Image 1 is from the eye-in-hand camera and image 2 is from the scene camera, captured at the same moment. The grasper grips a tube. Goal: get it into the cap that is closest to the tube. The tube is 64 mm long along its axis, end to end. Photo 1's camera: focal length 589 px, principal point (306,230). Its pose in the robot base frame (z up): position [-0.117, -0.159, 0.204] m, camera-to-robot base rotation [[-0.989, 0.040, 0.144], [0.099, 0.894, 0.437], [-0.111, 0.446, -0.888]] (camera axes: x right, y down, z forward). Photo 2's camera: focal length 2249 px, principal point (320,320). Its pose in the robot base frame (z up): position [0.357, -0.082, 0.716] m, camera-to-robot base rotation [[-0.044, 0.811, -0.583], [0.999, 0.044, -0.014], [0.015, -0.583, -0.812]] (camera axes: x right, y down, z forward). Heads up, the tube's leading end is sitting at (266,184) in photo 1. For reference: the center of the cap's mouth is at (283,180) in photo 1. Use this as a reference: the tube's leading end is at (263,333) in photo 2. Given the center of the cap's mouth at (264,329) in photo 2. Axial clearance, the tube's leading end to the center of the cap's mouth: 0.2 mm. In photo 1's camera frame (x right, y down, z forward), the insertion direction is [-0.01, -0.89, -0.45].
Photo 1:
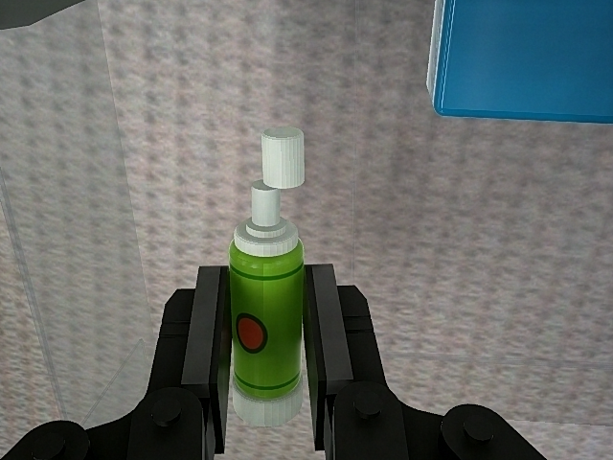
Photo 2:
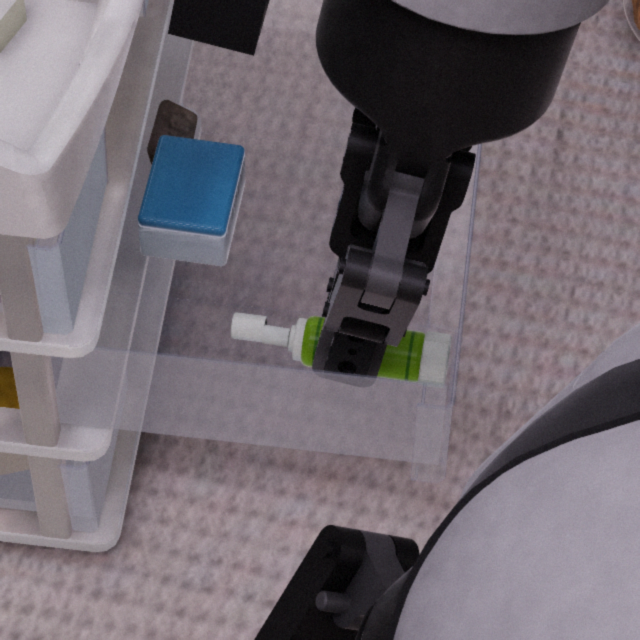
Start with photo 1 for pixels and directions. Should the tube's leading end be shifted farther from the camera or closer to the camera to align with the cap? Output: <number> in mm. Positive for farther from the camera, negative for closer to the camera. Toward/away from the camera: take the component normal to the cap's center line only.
1.7

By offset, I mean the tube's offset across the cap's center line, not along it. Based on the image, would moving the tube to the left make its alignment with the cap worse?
Yes

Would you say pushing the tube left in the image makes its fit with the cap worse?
Yes

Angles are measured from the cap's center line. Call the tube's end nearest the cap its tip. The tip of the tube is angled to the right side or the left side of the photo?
It is angled to the right side.

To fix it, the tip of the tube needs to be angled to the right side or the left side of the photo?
It needs to be angled to the left side.
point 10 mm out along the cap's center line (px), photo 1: (284,220)
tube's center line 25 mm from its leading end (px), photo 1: (266,280)
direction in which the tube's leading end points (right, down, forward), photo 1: [0.02, -0.89, -0.46]
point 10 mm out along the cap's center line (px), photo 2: (293,332)
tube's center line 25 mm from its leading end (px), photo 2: (335,344)
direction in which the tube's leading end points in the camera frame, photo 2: [-0.99, -0.15, 0.08]
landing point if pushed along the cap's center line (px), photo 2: (263,333)
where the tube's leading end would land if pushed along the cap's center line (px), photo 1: (265,183)

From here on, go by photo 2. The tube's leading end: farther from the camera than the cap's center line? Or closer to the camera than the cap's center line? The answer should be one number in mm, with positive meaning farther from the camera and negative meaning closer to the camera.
-4.0
